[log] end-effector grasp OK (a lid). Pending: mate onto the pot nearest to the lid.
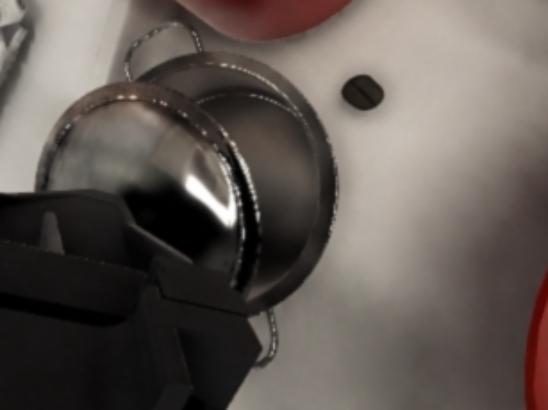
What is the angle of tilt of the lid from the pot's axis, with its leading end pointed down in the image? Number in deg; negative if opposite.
-6.7
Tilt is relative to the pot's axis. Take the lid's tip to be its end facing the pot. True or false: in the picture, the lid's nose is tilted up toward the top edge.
True
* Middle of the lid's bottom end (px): (127, 217)
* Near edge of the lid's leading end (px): (242, 212)
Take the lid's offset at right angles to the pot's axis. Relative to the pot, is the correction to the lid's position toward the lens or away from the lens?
Toward the lens
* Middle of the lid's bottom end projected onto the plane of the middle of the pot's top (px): (150, 214)
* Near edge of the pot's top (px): (338, 173)
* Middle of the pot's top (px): (186, 186)
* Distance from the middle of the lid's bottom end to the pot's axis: 19.3 mm
